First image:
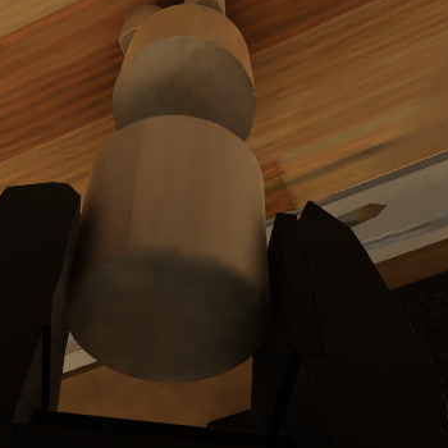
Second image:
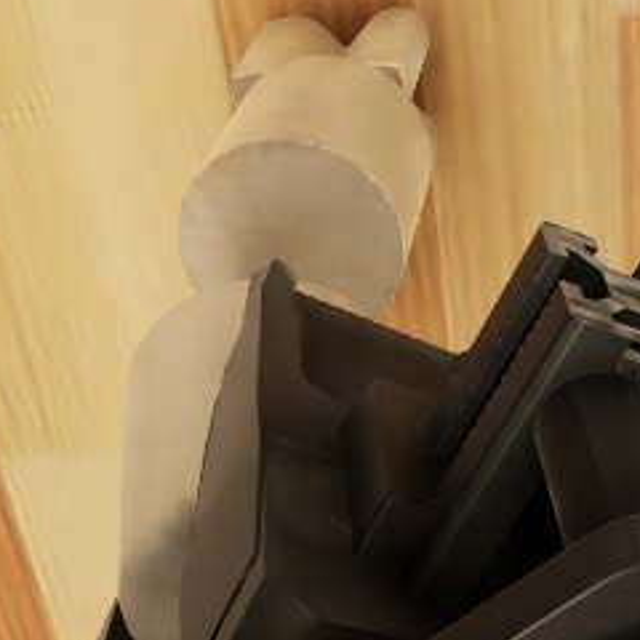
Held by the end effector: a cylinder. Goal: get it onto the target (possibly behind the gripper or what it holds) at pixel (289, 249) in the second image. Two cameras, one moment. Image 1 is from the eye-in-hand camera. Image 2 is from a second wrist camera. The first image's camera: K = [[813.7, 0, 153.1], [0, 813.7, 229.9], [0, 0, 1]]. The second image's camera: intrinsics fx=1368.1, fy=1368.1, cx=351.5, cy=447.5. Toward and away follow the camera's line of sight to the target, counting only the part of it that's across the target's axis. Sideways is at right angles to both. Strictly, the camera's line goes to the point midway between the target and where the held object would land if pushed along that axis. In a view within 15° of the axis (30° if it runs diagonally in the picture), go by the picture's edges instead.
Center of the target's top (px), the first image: [183, 107]
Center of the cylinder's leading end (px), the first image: [175, 183]
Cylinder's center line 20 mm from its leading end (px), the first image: [169, 269]
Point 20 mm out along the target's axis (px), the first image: [180, 143]
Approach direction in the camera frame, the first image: [0.06, -0.45, 0.89]
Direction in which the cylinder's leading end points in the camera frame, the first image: [0.07, -0.68, 0.73]
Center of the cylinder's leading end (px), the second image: [263, 390]
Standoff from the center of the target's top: 30.4 mm
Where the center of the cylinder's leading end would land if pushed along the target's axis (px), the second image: [314, 260]
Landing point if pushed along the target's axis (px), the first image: [181, 123]

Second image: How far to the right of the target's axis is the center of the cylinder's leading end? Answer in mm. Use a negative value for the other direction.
+3.3

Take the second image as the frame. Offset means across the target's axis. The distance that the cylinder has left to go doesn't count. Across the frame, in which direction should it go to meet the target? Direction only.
left

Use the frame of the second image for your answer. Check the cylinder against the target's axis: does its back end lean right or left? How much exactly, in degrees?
16° right
